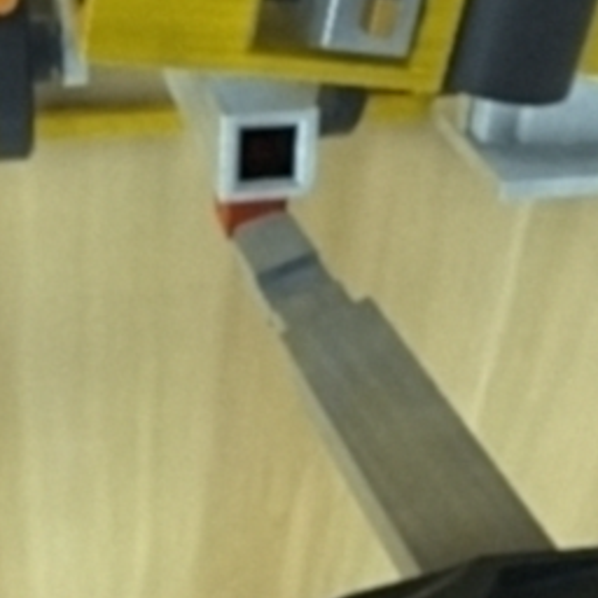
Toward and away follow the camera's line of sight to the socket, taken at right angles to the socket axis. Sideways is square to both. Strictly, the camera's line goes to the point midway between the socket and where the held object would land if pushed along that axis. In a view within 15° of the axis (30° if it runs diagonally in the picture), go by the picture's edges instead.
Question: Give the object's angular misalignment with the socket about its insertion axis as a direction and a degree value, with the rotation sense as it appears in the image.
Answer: anticlockwise 17 deg
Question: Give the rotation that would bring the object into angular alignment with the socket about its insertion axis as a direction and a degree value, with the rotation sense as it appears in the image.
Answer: clockwise 17 deg
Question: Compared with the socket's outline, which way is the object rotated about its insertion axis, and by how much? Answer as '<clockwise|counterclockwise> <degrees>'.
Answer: counterclockwise 17
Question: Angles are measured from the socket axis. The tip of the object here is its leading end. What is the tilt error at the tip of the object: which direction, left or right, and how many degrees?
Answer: Left, 4°
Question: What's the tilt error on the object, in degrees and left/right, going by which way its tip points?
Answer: 4° left
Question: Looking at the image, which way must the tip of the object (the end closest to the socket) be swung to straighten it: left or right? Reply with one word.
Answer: right
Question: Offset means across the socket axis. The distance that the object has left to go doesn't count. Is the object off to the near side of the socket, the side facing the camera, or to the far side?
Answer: far
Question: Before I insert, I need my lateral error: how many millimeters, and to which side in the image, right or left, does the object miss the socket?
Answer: 6.7 mm, left
